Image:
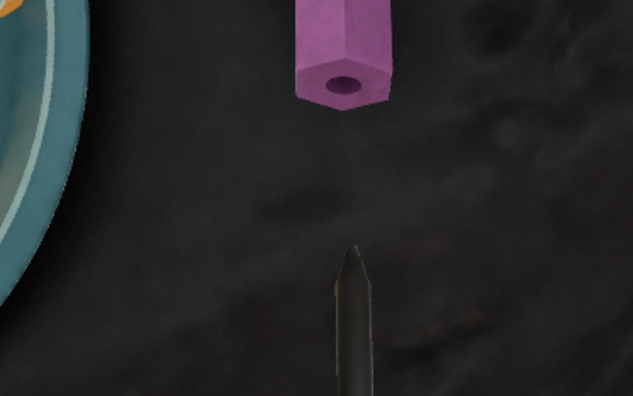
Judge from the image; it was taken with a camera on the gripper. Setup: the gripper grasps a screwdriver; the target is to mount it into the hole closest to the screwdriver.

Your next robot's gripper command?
Swing the screwdriver's back end 10.6° farther from the camera, pivoting on its leading end. Move the screwdriver 0.8 mm left and 8.0 mm farther from the camera. Then push it straight in.
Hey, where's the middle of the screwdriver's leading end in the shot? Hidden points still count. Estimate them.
(352, 246)
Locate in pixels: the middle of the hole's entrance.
(343, 85)
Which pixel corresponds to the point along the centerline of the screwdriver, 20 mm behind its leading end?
(354, 361)
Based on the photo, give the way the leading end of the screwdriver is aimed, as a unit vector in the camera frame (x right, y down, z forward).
[-0.07, -0.91, 0.42]
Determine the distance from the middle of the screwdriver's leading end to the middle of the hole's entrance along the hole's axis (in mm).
32.4 mm
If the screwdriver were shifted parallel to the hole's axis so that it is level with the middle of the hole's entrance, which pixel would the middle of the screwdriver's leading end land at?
(347, 61)
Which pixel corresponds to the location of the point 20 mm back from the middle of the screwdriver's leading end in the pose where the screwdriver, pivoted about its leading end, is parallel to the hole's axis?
(355, 369)
